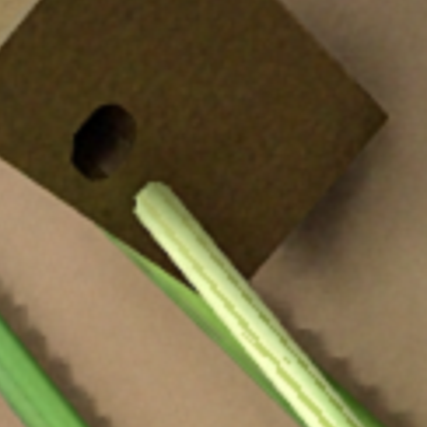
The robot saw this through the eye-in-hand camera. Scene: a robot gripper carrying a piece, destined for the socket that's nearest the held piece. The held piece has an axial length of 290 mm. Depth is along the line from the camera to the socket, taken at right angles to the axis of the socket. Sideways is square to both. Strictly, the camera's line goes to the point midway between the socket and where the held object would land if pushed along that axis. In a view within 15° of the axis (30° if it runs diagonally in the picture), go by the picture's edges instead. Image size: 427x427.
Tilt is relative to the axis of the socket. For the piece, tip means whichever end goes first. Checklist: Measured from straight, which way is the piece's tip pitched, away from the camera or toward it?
The tip is pitched 11° away from the camera.
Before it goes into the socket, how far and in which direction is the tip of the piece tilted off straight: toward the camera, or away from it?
11° away from the camera
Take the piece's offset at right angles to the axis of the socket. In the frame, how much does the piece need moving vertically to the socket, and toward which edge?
0.8 mm, toward the top edge
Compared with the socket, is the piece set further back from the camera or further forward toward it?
Further back
